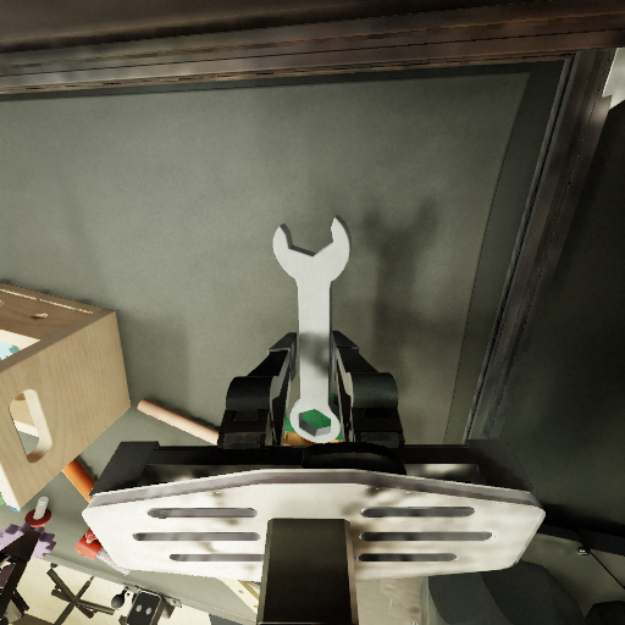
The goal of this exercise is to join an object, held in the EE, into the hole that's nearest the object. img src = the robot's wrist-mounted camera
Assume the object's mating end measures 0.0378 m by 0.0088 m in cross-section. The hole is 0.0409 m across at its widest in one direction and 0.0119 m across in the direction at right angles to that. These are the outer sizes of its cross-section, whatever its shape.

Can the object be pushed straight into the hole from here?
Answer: Not yet. Shift the object 5 mm left. Then guide it straight in.

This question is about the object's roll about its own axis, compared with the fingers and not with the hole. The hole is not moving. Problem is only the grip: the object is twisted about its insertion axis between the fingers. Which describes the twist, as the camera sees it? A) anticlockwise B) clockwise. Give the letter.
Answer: B

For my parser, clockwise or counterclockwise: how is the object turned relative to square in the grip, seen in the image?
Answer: clockwise

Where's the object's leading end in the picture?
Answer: (316, 438)

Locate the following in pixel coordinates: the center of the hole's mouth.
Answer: (310, 442)

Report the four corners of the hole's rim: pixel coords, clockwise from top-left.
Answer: (287, 432), (338, 440), (335, 452), (282, 443)

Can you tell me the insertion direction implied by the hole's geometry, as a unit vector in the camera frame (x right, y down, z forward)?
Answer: [0.03, 0.91, 0.42]

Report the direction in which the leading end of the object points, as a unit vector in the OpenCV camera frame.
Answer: [0.01, 0.90, 0.44]

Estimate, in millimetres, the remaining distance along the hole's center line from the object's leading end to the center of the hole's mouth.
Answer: 4 mm

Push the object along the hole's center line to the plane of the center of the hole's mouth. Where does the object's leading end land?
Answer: (316, 442)

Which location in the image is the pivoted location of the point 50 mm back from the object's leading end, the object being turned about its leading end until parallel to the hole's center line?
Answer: (315, 384)
